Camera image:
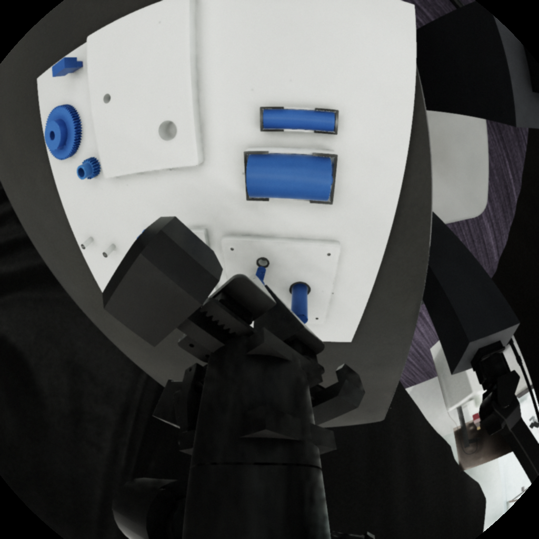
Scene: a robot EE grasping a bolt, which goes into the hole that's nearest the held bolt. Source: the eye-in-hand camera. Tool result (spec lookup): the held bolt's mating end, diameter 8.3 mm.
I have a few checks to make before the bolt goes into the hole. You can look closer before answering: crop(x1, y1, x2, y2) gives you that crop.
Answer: crop(210, 220, 310, 320)
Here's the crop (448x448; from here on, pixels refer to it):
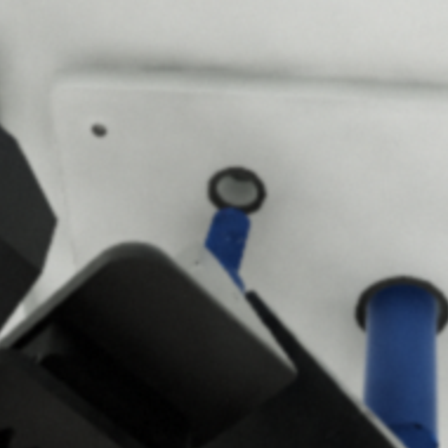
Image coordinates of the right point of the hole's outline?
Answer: (257, 196)
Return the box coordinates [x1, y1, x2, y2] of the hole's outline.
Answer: [216, 175, 257, 208]
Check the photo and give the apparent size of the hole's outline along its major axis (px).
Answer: 41
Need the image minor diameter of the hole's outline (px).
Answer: 33
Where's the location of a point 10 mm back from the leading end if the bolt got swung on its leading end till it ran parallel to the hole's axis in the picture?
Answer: (224, 252)
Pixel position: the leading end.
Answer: (231, 222)
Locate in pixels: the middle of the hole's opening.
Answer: (236, 191)
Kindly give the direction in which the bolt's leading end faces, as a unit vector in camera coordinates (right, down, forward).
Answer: [0.15, -0.62, 0.77]
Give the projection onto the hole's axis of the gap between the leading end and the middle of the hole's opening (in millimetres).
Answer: 4.5
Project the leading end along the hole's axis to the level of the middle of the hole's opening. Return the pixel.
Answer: (234, 209)
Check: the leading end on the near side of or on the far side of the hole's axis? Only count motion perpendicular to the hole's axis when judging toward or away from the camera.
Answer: far side
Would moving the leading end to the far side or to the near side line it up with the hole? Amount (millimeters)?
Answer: 4.8 mm to the near side
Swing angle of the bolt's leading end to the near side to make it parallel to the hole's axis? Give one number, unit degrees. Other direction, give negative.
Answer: -1
